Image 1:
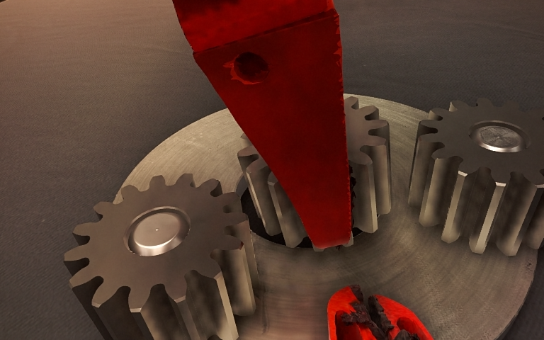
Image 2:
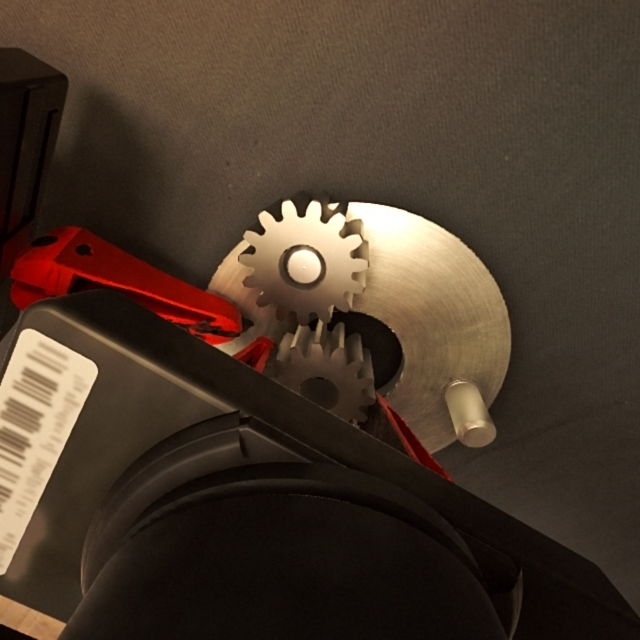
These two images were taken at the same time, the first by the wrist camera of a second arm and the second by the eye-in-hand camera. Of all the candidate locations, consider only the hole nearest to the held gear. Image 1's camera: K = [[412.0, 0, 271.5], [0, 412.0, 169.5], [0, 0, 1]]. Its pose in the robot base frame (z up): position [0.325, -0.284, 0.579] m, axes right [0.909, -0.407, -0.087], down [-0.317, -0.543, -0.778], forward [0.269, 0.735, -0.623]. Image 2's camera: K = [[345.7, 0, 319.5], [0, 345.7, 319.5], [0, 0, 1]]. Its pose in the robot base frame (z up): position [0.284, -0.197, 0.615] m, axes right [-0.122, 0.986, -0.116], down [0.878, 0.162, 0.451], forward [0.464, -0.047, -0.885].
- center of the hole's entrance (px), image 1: [307, 189]
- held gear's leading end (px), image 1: [322, 198]
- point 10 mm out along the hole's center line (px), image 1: [306, 166]
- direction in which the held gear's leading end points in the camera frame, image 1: [0.21, 0.75, 0.63]
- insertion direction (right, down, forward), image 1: [0.09, 0.78, 0.62]
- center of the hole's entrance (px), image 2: [346, 362]
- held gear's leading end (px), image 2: [322, 363]
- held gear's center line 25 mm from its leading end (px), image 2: [318, 394]
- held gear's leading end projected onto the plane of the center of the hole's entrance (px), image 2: [323, 358]
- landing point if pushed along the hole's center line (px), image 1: [322, 208]
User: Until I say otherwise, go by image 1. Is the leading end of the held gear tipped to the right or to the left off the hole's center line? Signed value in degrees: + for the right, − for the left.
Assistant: 7
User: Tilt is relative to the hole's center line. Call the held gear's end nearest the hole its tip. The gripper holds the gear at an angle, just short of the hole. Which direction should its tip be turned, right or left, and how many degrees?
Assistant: Left, 7 degrees
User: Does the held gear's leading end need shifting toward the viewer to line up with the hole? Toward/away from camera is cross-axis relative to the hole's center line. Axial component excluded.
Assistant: no
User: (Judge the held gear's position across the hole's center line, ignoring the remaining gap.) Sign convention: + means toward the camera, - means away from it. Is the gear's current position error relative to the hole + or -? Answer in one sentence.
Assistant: The error is +.
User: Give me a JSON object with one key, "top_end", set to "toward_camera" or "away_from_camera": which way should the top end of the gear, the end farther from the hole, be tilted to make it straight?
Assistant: {"top_end": "away_from_camera"}
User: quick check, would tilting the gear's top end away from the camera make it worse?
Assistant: no
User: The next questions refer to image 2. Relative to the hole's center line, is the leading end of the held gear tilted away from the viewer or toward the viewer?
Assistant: away
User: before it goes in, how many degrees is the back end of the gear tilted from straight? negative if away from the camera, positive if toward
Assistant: +7°
